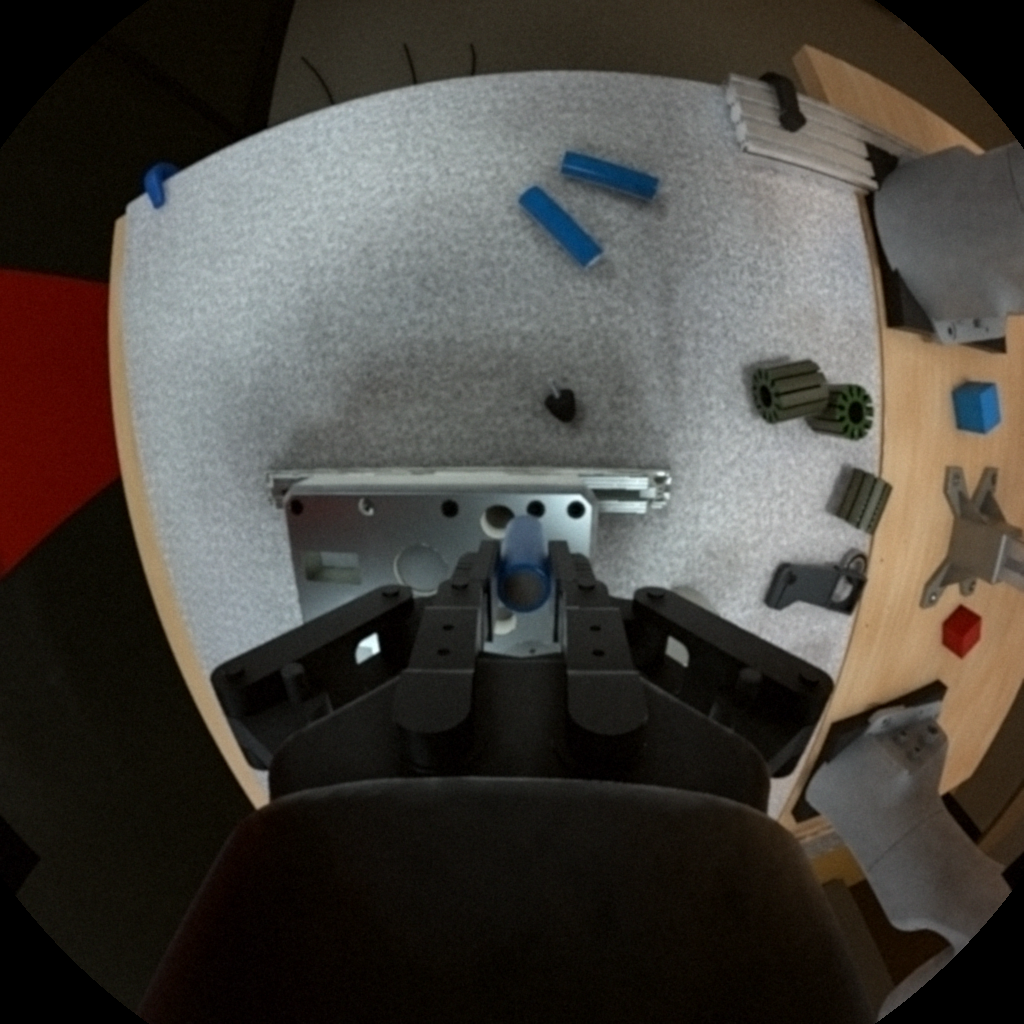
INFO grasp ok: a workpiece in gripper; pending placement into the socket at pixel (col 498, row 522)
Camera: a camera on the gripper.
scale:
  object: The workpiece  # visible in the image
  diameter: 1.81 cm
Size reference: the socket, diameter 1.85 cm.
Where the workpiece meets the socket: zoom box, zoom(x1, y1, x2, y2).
zoom(450, 500, 590, 640)
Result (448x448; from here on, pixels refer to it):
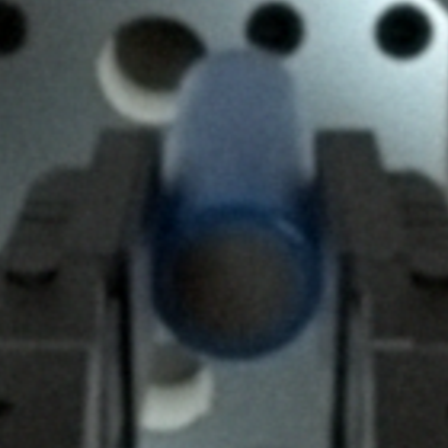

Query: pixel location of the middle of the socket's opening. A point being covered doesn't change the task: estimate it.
x=155, y=70

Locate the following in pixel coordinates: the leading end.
x=240, y=105

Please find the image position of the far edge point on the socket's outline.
x=149, y=124

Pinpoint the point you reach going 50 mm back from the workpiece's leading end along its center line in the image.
x=236, y=236

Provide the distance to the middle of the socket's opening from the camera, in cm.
22.8 cm

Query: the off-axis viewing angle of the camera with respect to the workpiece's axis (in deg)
17.0°

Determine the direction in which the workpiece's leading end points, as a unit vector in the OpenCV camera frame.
[0.04, -0.24, 0.97]

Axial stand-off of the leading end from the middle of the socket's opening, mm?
26 mm

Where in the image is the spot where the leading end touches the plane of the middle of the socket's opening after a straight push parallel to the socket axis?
x=240, y=57

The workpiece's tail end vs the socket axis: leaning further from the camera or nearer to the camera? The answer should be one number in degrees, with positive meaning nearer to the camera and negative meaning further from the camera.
+0.8

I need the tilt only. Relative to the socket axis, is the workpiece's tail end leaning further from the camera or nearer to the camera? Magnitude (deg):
Nearer, 0.8°

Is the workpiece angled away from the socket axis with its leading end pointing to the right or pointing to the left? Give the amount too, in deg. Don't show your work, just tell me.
Right, 0.2°

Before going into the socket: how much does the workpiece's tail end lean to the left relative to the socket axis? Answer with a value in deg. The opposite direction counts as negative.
+0.2

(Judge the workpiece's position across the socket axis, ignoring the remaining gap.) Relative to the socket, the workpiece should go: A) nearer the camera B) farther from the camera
B
